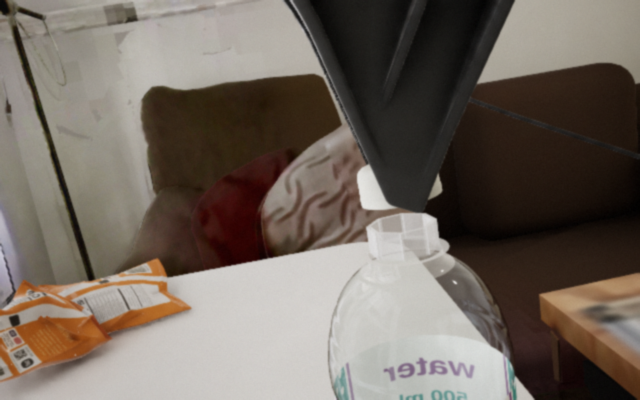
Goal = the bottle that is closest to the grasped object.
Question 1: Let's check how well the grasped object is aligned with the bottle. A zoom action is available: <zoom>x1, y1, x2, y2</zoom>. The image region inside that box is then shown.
<zoom>360, 150, 480, 270</zoom>
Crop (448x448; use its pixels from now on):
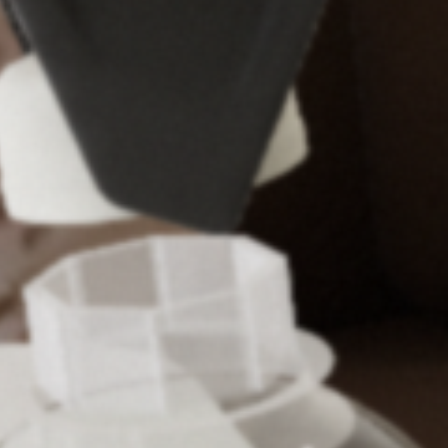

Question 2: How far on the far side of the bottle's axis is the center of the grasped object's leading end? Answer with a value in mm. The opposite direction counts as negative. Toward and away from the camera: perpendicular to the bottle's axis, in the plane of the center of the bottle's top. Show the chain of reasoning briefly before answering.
Leading end at (155, 178), bottle at (153, 272)
Gap along the axis ≈ 5.2 mm
Pushed straight on, it lands at (162, 230)
Its miss has a component of 40.8 px to the far side
Scale that way ≈ 3.09 px/mm
Offset = 40.8 / 3.09 = 13.2 mm
=> +13.2

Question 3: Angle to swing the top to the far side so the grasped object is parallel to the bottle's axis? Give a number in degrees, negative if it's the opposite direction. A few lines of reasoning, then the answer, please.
If it were straight, the grasped object would be seen about 75° from end-on
It's seen about 78° from end-on
Its top leans 78 - 75 = 3° to the far side, so its leading end points to the near side
=> -3

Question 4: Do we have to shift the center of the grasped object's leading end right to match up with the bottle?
No

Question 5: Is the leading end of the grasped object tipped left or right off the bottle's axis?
Right

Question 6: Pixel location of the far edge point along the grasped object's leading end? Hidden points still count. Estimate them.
(151, 147)

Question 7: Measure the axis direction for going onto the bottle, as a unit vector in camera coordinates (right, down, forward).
[0.16, 0.96, 0.24]

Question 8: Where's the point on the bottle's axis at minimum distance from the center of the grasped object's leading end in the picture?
(145, 217)

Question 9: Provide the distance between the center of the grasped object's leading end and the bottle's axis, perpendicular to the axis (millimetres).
13.3

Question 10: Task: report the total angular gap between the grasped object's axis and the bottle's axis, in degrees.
5
